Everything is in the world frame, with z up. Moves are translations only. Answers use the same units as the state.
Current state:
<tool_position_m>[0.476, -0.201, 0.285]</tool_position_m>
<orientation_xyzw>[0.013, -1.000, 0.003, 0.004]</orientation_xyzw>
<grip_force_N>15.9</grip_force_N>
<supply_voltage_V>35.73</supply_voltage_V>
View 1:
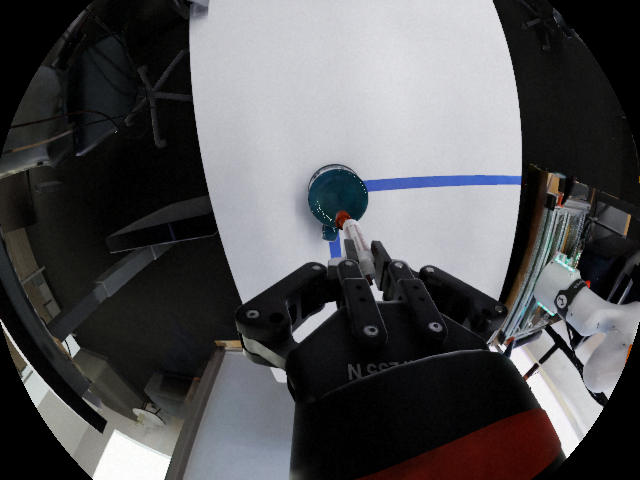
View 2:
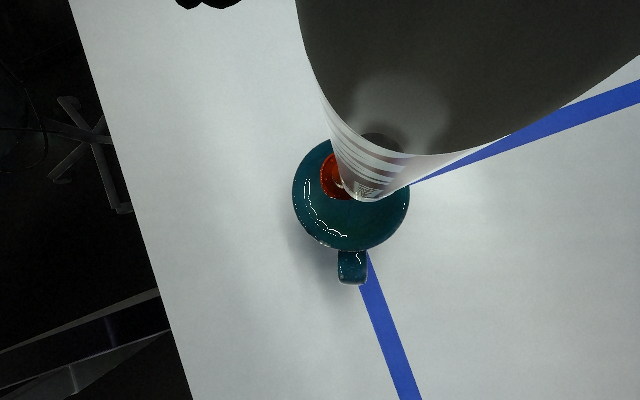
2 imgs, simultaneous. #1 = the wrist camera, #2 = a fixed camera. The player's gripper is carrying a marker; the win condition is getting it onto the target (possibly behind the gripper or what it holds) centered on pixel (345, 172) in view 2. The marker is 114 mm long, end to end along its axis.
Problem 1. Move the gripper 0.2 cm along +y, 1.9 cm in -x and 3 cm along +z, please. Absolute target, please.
[0.457, -0.199, 0.315]
